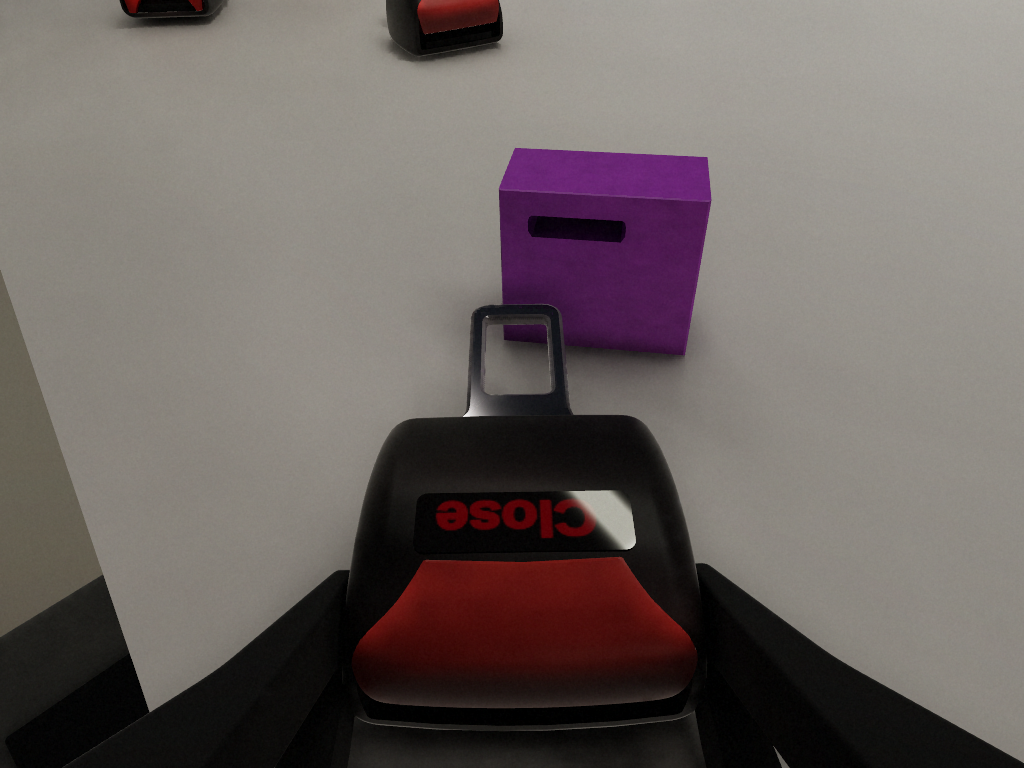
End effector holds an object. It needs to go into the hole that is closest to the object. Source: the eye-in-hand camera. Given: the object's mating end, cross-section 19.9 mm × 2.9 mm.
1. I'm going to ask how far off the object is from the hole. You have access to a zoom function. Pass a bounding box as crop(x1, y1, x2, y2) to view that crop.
crop(290, 90, 780, 580)
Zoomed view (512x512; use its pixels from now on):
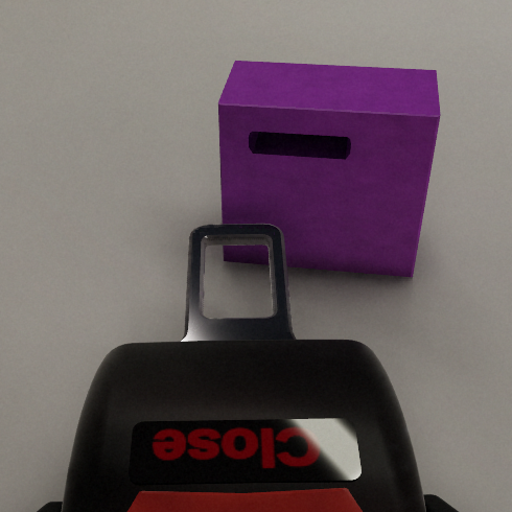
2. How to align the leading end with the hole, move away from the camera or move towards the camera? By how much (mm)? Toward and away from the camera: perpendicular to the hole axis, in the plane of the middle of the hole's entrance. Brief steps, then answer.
Leading end at (236, 227), hole at (299, 145)
Gap along the axis ≈ 18.4 mm
Pushed straight in, it lands at (248, 182)
Its miss has a component of 47.8 px away from the camera
Scale that way ≈ 3.9 px/mm
Offset = 47.8 / 3.9 = 12.3 mm
=> 12.3 mm towards
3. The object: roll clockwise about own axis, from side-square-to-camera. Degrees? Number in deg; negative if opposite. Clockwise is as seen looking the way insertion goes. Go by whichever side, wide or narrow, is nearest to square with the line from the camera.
1
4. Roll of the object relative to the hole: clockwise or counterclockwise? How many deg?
1° clockwise
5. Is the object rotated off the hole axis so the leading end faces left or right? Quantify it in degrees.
10° left
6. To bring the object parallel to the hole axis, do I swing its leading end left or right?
Right
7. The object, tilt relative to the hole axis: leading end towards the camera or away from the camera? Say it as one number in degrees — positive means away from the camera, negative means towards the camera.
-2
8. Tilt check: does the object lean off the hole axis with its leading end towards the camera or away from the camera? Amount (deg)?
2° towards
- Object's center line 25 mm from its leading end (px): (238, 310)
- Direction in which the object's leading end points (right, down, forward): [-0.01, -0.70, 0.71]
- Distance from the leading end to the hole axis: 15.2 mm
